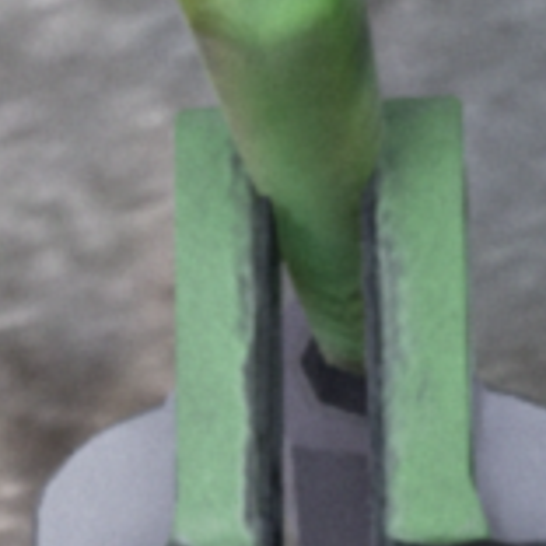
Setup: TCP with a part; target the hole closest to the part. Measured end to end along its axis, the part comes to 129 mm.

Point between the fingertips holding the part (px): (322, 159)
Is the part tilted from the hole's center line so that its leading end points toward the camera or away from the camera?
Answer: Away
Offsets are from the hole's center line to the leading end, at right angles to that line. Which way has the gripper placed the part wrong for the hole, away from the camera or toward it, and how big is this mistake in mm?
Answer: Away from the camera, 3.2 mm.
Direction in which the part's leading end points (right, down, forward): [0.13, 0.30, 0.94]
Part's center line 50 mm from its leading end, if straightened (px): (367, 81)
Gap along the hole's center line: 0.25 cm
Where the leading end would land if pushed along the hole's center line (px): (363, 338)
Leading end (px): (363, 328)
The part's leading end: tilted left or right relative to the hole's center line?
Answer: Right
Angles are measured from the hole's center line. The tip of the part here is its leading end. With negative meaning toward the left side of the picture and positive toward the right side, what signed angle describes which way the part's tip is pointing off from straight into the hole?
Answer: +4°
